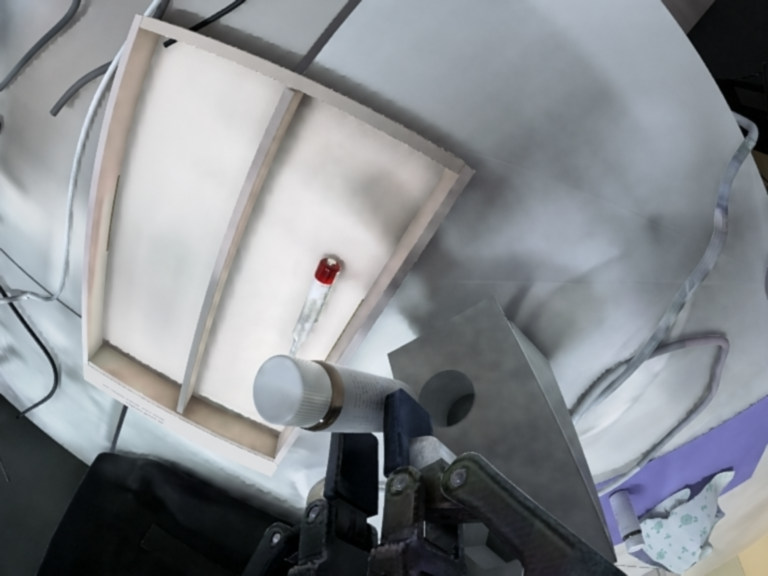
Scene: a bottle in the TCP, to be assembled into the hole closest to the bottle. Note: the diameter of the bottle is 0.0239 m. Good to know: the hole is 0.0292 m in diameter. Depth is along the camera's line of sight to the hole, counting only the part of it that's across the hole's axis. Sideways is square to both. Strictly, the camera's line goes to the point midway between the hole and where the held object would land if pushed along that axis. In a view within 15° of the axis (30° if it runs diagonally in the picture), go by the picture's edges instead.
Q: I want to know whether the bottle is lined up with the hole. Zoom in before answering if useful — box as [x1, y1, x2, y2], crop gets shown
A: [230, 230, 510, 510]
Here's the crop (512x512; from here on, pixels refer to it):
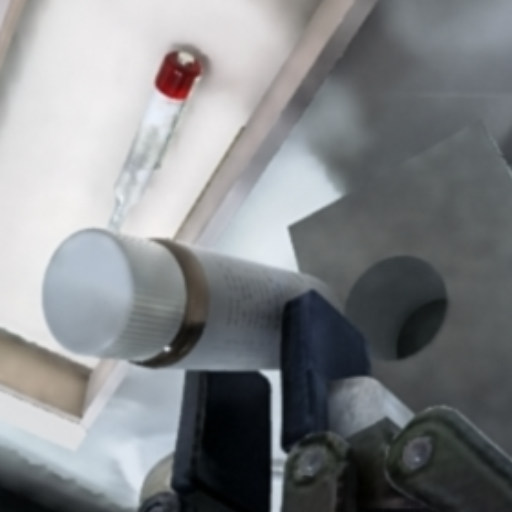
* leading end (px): (301, 322)
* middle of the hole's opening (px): (394, 307)
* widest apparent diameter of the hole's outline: 112 px
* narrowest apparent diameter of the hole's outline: 95 px
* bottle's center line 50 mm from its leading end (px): (181, 307)
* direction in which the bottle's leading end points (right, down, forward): [0.48, 0.31, 0.82]
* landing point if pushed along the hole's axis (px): (333, 341)
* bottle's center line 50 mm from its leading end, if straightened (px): (176, 243)
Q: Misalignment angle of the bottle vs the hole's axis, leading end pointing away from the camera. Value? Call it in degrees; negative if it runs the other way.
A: 11
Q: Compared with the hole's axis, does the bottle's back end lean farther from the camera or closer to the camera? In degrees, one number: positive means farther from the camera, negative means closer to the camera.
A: -11
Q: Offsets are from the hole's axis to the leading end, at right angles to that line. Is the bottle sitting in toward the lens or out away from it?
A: out
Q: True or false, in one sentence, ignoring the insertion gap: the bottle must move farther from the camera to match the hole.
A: False, it must not move farther from the camera.
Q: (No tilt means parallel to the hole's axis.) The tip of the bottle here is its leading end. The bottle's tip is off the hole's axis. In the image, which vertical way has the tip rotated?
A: Up
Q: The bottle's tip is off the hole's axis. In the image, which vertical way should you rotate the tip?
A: Down
